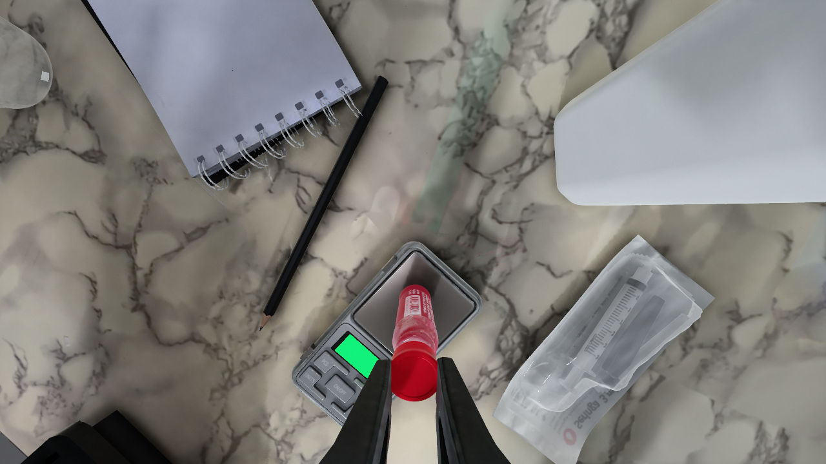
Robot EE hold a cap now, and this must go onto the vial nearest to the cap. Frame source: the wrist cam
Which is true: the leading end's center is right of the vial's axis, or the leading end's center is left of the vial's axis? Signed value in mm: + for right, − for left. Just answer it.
-0.5
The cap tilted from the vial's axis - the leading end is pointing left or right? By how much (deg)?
0°
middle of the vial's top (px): [415, 354]
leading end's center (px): [414, 361]
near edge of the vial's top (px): [415, 334]
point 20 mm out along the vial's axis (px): [415, 390]
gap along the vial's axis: 3.9 mm
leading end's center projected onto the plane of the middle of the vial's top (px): [414, 355]
